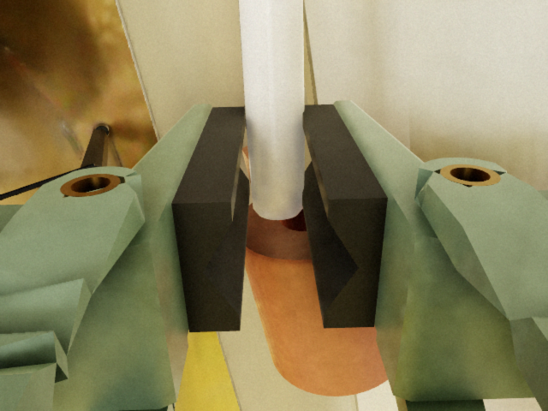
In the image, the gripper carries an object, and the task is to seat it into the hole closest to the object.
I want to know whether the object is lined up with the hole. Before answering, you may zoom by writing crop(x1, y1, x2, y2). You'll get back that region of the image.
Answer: crop(170, 20, 430, 280)
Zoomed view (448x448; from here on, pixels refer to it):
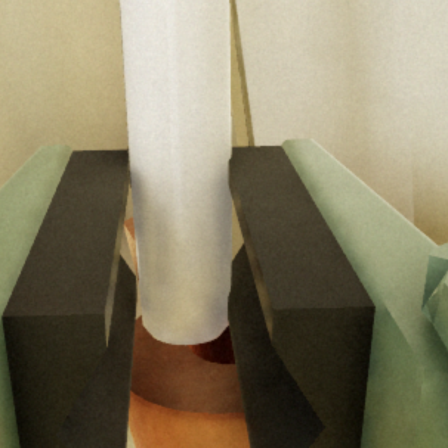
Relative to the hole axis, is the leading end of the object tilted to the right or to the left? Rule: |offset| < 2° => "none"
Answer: left
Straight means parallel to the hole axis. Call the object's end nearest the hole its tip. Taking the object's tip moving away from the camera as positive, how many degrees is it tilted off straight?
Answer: -5°
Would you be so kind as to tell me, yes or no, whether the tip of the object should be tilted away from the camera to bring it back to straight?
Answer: Yes
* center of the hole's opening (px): (248, 330)
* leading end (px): (187, 330)
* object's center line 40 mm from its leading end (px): (175, 21)
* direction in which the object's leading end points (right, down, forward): [0.04, 0.92, 0.39]
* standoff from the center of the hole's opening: 2.0 mm
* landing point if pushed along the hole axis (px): (189, 342)
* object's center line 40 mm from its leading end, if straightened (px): (117, 31)
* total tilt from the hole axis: 11°
